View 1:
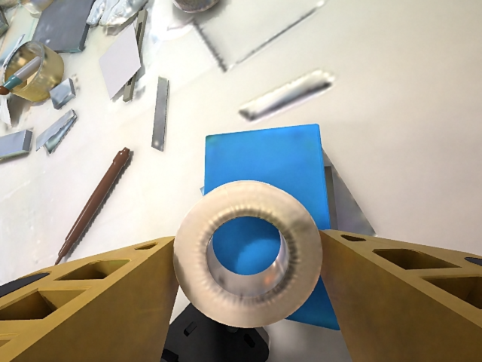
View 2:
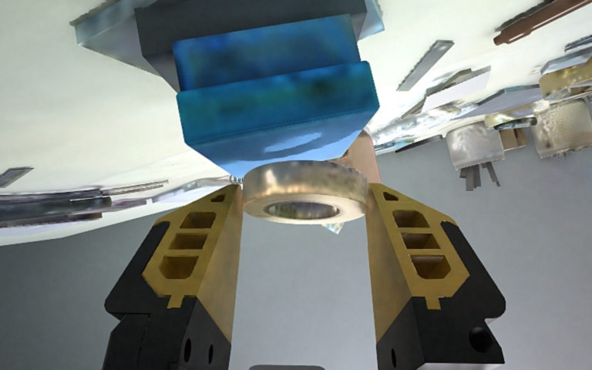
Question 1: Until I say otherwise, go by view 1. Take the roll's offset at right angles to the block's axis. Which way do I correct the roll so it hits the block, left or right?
right
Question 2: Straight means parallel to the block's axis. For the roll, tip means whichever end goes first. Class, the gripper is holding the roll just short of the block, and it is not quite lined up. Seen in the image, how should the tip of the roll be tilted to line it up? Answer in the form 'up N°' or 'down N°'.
down 12°
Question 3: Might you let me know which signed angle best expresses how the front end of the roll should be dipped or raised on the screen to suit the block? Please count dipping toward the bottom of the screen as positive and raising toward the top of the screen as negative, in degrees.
+12°
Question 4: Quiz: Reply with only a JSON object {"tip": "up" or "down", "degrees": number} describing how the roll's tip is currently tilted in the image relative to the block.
{"tip": "up", "degrees": 12}
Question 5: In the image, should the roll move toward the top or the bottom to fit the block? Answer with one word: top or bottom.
top
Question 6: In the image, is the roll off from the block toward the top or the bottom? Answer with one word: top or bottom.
bottom
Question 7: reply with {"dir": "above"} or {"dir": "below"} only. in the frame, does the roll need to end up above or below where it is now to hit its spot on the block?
{"dir": "above"}
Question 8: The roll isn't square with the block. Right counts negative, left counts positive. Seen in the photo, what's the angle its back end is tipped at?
-14°
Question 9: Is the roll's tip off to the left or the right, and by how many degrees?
The left, 14°
